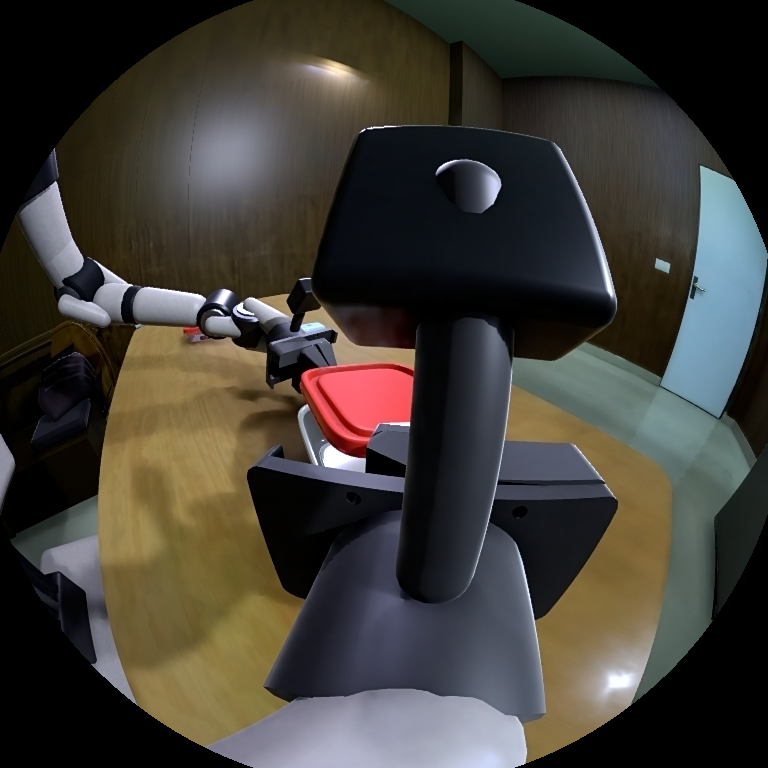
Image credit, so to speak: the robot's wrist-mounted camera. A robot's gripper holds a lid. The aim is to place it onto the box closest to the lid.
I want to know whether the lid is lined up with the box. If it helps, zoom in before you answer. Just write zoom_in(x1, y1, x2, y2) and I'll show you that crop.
zoom_in(230, 310, 510, 590)
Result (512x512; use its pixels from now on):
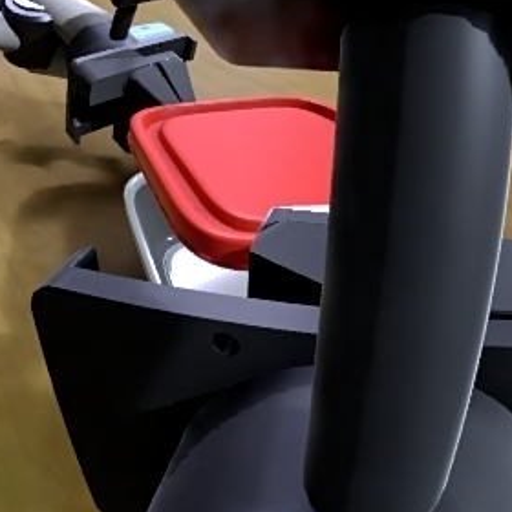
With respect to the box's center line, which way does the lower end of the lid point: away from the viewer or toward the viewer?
Toward
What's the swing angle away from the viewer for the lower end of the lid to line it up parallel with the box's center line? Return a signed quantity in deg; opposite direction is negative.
+10
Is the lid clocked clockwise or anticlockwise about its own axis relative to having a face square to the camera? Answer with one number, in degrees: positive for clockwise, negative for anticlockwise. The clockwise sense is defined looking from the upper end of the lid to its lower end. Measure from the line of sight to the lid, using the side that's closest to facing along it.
-27
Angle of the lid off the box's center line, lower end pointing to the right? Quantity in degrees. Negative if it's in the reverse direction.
+1
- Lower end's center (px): (276, 162)
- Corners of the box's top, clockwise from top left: (113, 172), (296, 139), (445, 296), (191, 388)
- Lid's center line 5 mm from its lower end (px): (277, 152)
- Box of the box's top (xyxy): [113, 139, 445, 388]
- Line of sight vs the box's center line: 50 deg
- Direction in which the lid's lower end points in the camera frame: [-0.05, 0.94, 0.33]
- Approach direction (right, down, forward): [-0.06, 0.87, 0.49]
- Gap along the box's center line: 40 mm
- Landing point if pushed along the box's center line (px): (272, 230)
